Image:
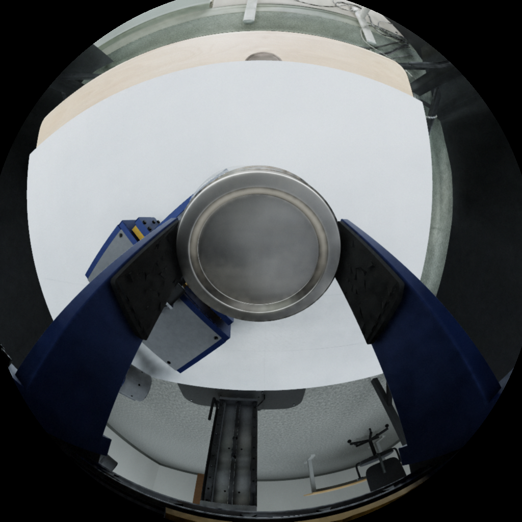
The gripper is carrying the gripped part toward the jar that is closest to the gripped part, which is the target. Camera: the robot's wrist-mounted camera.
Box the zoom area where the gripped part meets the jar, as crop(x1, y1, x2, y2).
crop(150, 80, 420, 350)
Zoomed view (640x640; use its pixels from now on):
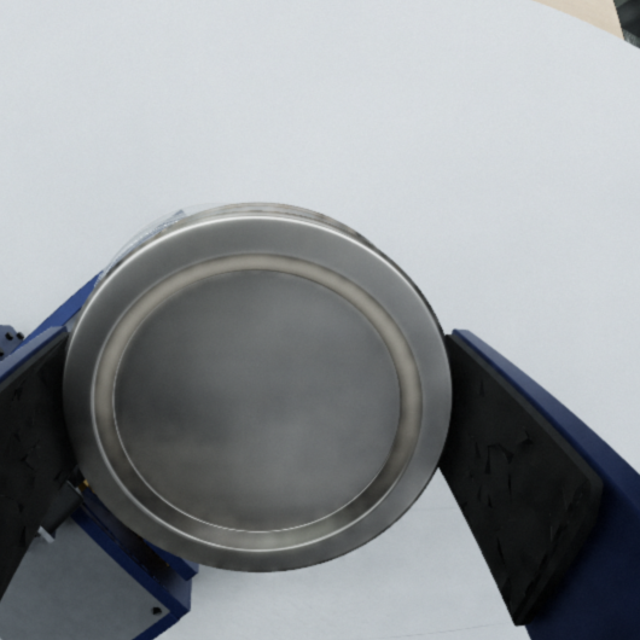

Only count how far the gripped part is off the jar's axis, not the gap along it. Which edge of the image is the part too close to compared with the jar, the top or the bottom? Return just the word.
bottom

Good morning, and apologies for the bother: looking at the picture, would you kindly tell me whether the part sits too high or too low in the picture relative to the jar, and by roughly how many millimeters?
Too low, by 8 mm

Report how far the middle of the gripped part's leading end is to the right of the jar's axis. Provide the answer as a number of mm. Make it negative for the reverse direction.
12

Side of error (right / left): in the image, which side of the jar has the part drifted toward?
Right

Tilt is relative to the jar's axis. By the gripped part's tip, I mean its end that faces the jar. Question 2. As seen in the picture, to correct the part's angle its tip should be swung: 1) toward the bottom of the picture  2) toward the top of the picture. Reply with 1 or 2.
1

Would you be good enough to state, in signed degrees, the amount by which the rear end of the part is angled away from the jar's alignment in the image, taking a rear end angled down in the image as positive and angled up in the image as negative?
+11°
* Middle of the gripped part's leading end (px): (258, 382)
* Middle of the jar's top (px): (204, 340)
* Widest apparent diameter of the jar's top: 256 px
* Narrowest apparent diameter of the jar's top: 251 px
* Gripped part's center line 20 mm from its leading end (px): (255, 426)
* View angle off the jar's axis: 9 degrees
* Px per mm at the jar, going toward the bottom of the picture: 4.3
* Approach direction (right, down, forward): [0.00, -0.29, 0.96]
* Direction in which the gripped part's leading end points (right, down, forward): [0.01, -0.47, 0.88]
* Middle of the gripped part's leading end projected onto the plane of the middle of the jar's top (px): (258, 373)
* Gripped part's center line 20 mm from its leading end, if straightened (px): (257, 404)
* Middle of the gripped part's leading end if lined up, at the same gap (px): (198, 345)
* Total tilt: 11 degrees
